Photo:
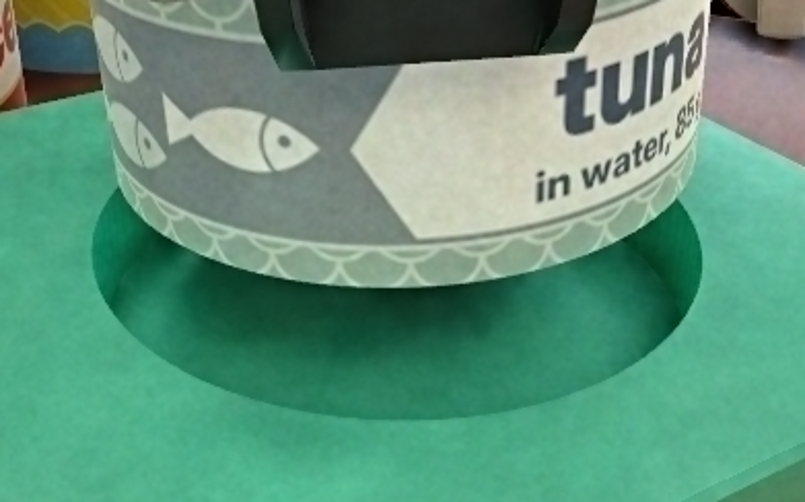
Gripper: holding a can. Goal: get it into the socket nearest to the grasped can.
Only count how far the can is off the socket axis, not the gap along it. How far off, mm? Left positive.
-0.7 mm

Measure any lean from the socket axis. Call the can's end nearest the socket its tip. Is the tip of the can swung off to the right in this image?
Yes.

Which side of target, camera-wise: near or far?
Far.

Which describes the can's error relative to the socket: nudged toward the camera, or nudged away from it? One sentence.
It's nudged away from the camera.
